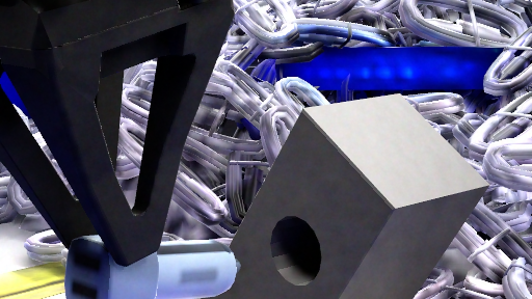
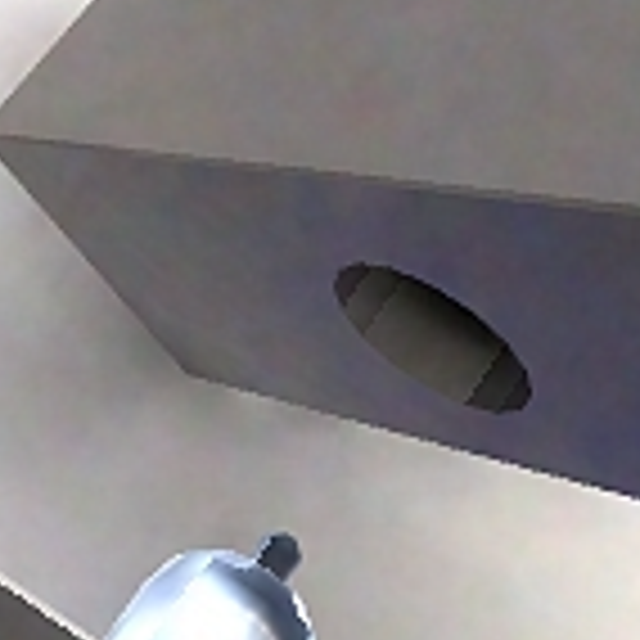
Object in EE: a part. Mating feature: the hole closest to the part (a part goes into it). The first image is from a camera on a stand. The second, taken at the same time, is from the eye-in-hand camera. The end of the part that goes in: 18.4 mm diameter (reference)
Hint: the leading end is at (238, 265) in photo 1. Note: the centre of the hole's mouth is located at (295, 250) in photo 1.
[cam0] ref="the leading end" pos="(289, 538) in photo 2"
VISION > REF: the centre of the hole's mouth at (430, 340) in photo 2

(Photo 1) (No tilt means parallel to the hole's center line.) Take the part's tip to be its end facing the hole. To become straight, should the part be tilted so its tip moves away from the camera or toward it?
It should be tilted so its tip moves toward the camera.
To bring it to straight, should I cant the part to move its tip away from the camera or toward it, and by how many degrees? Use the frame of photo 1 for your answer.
Tip toward the camera, 2°
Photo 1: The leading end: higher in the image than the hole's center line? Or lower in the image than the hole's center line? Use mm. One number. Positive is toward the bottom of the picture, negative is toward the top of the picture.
0.0
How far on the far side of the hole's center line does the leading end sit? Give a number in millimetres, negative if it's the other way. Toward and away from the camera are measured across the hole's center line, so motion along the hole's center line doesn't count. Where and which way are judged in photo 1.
+0.5
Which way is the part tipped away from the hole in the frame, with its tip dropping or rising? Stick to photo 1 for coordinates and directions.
dropping
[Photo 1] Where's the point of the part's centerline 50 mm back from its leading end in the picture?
(116, 275)
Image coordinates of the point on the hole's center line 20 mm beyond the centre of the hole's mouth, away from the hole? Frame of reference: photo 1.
(252, 262)
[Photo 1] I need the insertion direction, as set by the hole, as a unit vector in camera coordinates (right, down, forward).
[0.72, -0.13, 0.69]
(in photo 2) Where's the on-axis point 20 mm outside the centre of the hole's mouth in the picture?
(326, 492)
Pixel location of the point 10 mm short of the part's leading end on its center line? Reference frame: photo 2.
(235, 619)
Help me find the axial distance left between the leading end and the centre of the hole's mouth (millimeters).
26.0 mm
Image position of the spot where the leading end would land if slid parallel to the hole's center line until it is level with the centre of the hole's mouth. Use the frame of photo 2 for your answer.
(426, 337)
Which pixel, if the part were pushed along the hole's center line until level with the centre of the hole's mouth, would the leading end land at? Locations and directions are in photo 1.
(294, 251)
